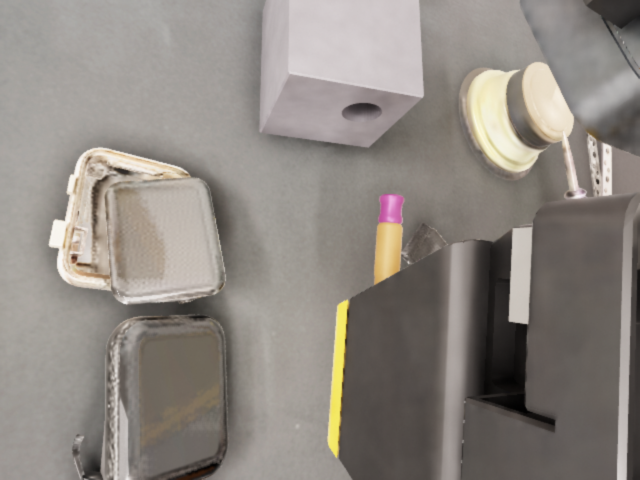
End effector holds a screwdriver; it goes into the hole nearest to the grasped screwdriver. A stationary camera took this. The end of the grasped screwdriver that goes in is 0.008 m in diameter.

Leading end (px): (392, 195)
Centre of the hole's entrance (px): (361, 112)
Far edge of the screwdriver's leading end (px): (391, 198)
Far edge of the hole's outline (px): (362, 121)
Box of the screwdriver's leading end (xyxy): [379, 193, 404, 198]
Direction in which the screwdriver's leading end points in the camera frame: [0.08, -0.99, 0.08]
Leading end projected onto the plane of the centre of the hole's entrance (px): (389, 108)
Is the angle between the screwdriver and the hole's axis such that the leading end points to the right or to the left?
Right
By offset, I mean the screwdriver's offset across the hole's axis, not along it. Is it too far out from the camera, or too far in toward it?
Too far in toward the camera, 1.7 mm.
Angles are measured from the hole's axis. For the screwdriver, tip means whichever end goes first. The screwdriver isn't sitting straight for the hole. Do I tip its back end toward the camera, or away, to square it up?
Toward
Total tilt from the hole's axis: 8.6 degrees
